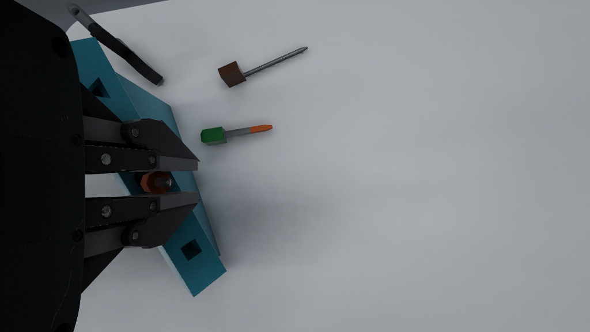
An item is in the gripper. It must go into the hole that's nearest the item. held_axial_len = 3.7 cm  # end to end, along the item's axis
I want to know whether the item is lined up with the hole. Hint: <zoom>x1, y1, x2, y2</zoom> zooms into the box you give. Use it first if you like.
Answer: <zoom>100, 110, 200, 210</zoom>
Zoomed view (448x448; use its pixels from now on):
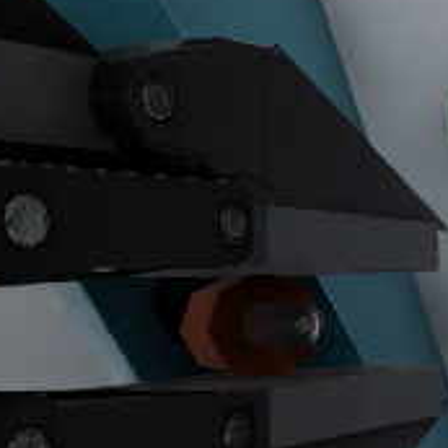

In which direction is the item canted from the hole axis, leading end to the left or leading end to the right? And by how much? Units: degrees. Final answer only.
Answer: 0°

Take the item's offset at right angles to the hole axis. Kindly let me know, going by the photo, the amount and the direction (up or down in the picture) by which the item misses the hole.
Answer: Down, 3.8 mm

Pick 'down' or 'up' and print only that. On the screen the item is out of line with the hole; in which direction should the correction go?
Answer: up

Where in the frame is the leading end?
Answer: (234, 325)

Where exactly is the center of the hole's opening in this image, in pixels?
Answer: (215, 295)

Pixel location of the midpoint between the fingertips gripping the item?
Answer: (335, 322)

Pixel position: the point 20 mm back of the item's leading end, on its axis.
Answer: (269, 325)

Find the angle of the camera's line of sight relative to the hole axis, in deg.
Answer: 10

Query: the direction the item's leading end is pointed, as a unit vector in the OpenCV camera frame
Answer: [-0.61, 0.05, 0.79]

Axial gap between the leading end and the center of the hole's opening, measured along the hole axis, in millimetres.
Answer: Can't tell exactly from nearly end-on: about 0 to 13 mm. A side view would settle it.

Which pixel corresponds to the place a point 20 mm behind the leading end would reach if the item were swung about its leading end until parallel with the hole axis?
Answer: (269, 325)

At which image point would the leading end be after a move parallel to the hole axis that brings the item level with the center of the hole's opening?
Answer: (232, 325)
